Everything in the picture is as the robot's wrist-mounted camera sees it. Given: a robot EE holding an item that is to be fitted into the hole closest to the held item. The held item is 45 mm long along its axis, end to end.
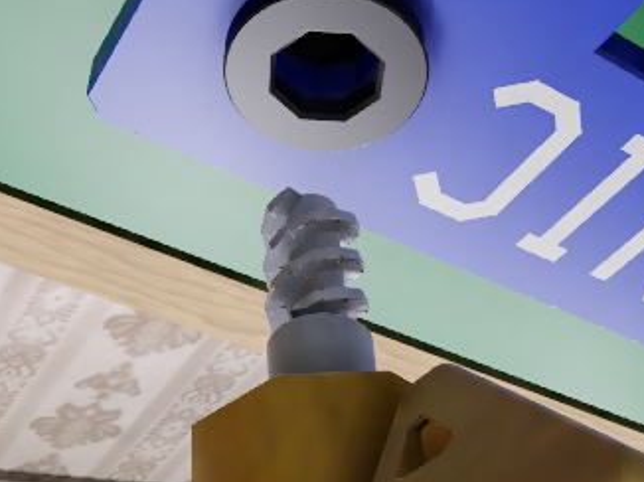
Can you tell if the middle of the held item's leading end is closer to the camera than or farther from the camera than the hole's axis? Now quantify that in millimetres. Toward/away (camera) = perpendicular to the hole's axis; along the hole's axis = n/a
2 mm farther
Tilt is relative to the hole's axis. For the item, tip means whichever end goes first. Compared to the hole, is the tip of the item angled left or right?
Left.
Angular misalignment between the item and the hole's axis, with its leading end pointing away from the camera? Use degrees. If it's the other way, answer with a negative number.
-2
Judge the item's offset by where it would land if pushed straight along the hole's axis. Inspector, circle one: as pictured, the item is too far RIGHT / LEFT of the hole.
Left
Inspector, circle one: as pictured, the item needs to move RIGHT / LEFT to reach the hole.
Right
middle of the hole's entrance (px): (326,77)
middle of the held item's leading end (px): (309,210)
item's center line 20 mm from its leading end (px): (321,366)
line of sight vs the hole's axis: 39°
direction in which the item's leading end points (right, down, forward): [-0.09, -0.80, 0.59]
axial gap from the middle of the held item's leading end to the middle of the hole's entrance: 20 mm
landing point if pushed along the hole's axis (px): (309,90)
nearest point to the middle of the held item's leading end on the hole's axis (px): (328,198)
